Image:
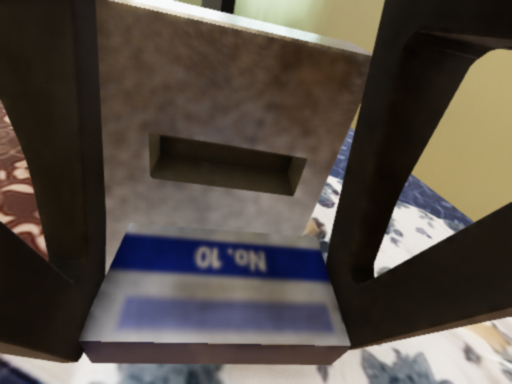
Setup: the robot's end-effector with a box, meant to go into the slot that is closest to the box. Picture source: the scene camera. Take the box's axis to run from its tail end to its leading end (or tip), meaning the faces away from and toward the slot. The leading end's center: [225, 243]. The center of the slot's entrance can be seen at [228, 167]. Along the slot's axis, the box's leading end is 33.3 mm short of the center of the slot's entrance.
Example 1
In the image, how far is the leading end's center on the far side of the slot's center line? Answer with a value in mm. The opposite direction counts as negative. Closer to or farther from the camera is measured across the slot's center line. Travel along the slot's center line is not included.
3.7
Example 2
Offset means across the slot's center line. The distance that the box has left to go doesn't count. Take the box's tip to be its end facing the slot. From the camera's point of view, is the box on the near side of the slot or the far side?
The far side.
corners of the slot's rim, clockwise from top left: [148, 132], [308, 157], [293, 196], [150, 178]
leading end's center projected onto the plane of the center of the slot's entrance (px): [228, 176]
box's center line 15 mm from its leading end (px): [223, 295]
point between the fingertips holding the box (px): [222, 323]
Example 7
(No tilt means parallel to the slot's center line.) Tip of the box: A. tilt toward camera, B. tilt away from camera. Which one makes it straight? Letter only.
B
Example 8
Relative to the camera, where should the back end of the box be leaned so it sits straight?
Toward the camera
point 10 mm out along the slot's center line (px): [227, 183]
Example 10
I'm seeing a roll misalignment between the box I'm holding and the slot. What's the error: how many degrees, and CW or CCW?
2° CCW
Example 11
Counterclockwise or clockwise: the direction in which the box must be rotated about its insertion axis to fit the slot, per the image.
clockwise
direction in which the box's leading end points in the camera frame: [-0.05, -0.68, 0.73]
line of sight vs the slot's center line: 32°
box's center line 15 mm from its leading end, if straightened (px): [223, 292]
